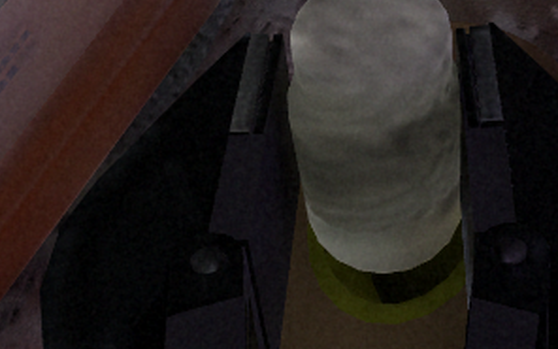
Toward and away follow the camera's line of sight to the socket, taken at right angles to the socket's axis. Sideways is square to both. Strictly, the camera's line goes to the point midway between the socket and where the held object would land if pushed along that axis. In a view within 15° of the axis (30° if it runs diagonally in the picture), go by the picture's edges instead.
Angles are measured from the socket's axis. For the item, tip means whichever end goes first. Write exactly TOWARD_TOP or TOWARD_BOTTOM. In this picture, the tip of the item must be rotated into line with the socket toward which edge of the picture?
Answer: TOWARD_TOP

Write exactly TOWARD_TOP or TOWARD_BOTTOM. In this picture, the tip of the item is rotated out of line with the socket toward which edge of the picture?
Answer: TOWARD_BOTTOM

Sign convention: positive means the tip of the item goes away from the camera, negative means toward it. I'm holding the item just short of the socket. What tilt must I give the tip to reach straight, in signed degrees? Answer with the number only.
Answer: -11

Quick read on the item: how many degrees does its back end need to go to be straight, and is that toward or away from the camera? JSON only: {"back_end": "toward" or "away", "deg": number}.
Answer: {"back_end": "away", "deg": 11}

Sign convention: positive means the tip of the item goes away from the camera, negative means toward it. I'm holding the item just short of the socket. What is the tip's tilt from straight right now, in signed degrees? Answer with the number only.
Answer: 11
